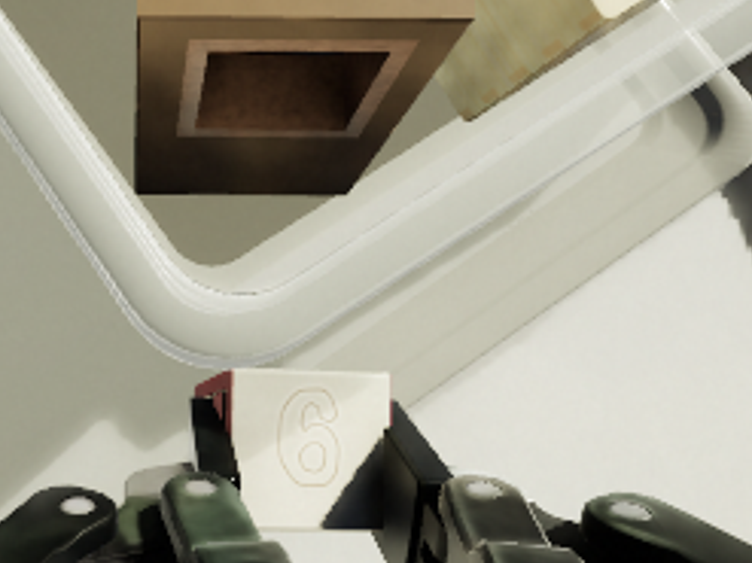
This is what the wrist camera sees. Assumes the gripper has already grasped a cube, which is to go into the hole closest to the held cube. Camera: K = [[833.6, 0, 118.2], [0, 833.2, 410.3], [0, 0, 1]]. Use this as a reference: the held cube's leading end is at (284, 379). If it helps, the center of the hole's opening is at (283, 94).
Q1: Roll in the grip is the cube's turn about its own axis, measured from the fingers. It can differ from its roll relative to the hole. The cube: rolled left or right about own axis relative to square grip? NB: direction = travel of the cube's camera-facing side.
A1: Right

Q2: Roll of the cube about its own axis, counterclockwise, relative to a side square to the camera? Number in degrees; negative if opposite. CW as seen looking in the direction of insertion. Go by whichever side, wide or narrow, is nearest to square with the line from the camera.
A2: -19

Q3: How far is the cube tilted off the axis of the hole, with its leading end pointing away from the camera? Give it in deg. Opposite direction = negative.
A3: -1

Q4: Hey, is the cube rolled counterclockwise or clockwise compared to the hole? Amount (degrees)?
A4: Clockwise, 9°

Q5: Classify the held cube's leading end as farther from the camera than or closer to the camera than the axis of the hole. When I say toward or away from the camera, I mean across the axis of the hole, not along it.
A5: Farther

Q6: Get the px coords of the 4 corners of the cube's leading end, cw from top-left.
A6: (194, 385), (231, 366), (390, 372), (328, 389)

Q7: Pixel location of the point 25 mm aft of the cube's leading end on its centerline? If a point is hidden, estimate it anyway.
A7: (285, 504)

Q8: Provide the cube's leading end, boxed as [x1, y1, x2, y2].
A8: [194, 366, 390, 389]

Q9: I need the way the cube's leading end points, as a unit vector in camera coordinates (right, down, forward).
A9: [0.02, -1.00, 0.09]

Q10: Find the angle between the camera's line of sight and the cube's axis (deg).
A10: 83°

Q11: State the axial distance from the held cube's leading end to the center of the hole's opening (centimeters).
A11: 5.90 cm

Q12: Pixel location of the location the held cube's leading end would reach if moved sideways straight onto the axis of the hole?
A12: (284, 378)

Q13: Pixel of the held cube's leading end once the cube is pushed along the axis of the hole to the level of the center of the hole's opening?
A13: (283, 98)
